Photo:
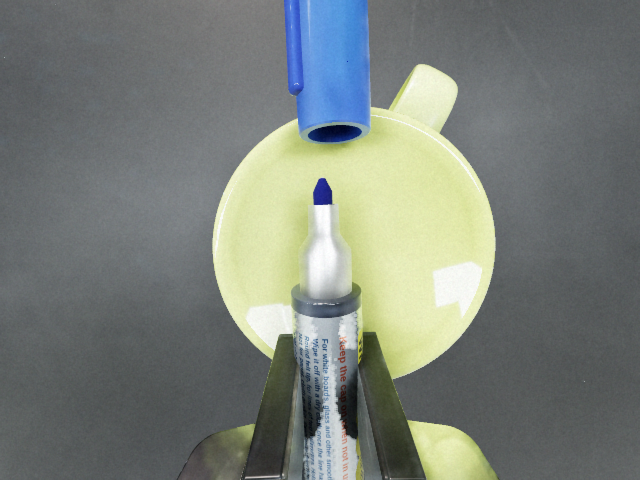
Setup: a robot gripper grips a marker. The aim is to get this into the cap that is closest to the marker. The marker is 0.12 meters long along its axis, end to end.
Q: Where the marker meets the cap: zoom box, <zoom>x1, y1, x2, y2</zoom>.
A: <zoom>180, 90, 420, 330</zoom>
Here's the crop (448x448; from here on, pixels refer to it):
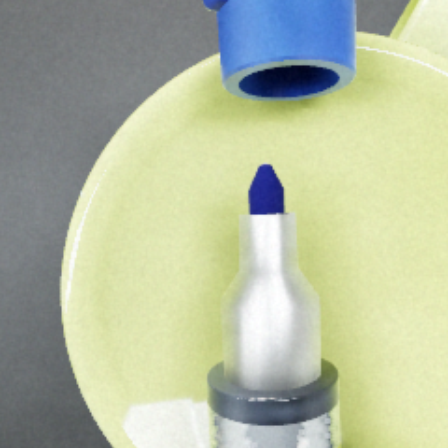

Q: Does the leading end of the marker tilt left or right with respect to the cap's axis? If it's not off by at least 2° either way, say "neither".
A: neither

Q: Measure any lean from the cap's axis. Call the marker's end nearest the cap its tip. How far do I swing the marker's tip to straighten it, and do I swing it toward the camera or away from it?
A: 5°, away from the camera

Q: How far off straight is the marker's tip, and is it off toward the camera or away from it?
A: 5°, toward the camera

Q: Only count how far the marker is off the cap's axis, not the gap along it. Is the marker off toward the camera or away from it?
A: toward

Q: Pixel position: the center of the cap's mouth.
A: (288, 83)

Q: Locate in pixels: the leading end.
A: (265, 162)

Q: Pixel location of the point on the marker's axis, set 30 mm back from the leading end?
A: (273, 389)

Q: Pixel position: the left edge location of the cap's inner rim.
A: (238, 86)

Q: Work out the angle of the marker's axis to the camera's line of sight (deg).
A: 86°

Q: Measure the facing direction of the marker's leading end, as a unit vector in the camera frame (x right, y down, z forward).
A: [-0.04, -0.98, -0.17]

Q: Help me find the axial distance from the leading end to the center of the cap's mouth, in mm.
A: 10.7 mm

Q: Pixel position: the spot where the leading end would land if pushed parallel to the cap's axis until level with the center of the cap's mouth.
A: (260, 74)

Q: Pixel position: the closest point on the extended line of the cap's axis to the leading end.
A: (292, 165)

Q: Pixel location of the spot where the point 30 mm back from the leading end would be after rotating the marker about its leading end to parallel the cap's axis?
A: (277, 396)
